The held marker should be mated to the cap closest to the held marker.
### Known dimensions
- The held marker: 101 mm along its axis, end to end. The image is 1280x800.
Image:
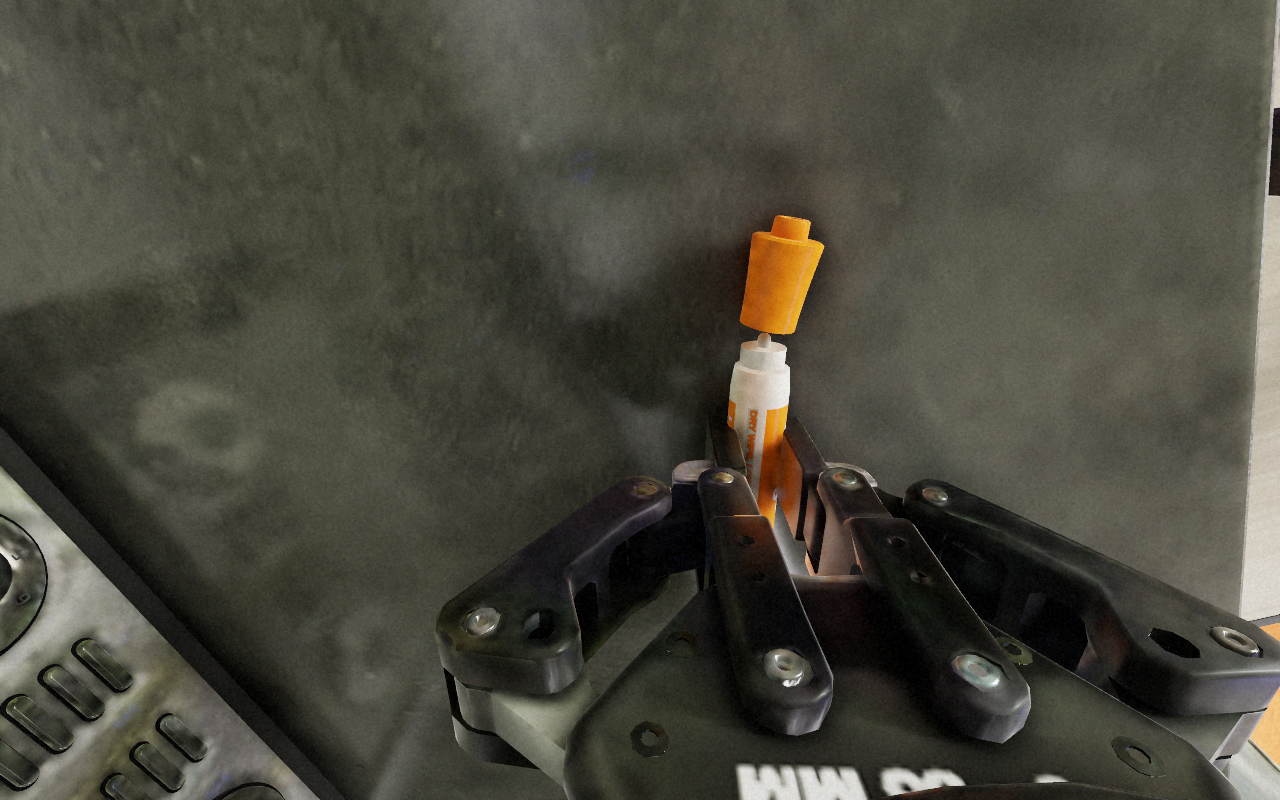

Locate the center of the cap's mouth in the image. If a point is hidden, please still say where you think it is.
(767, 325)

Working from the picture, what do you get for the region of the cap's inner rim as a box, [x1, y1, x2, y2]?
[742, 317, 791, 333]

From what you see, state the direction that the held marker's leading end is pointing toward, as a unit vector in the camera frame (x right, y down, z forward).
[0.01, -0.93, -0.37]

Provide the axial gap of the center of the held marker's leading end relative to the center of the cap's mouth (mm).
2.2

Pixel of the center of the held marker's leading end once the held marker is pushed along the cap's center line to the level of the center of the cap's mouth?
(766, 325)

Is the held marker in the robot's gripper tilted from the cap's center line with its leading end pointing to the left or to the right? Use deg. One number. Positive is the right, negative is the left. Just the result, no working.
-8

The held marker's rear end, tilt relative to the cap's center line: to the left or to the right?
right

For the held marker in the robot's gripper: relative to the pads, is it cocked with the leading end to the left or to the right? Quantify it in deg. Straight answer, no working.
0°

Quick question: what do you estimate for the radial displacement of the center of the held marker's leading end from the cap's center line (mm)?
0.1
